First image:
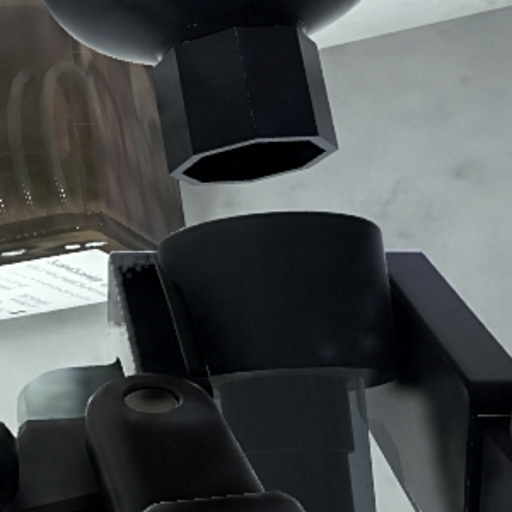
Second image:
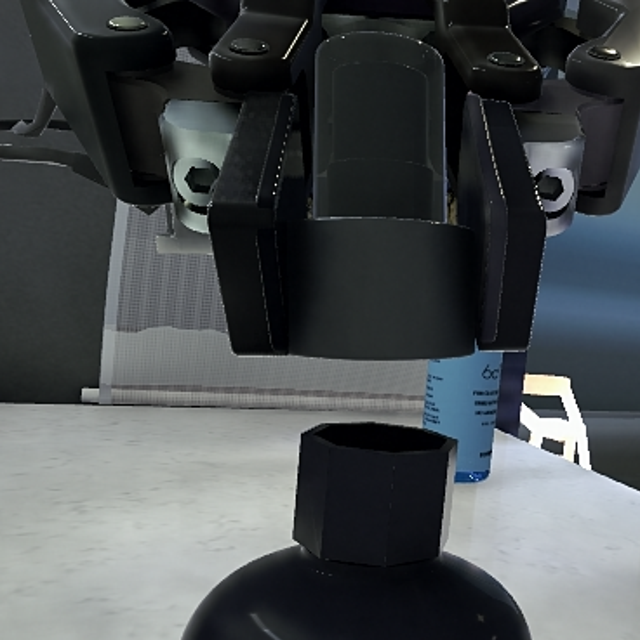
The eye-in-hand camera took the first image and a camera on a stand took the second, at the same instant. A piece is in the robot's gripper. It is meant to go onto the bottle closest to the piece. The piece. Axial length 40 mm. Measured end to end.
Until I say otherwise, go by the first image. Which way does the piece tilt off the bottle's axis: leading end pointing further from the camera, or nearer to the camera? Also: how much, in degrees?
2° further
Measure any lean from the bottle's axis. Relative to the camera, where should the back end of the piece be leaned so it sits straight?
Away from the camera
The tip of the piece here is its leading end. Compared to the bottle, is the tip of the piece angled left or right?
Right.
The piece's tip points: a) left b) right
b
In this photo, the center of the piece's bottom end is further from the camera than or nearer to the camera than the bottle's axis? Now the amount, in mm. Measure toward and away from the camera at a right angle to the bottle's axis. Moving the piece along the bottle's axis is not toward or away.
4.6 mm nearer
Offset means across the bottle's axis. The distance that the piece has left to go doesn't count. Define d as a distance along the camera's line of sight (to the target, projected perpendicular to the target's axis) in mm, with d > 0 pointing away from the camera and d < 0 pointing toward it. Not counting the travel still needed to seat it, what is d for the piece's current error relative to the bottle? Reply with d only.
-4.6
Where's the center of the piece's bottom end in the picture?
(267, 238)
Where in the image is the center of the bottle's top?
(252, 162)
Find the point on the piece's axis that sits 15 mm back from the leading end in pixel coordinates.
(280, 365)
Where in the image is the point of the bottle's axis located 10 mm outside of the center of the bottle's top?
(267, 240)
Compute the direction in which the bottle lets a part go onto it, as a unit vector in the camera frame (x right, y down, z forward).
[-0.11, -0.94, 0.32]
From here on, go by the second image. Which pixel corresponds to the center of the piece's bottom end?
(380, 353)
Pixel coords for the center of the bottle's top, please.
(381, 436)
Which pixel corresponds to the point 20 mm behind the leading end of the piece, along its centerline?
(381, 206)
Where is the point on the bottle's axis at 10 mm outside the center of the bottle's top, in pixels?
(388, 362)
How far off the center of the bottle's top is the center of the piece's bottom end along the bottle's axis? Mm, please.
10.7 mm
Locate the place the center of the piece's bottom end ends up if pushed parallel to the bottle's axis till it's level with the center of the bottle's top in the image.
(373, 429)
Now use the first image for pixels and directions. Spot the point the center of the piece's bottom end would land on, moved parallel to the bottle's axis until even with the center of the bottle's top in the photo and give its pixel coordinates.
(250, 152)
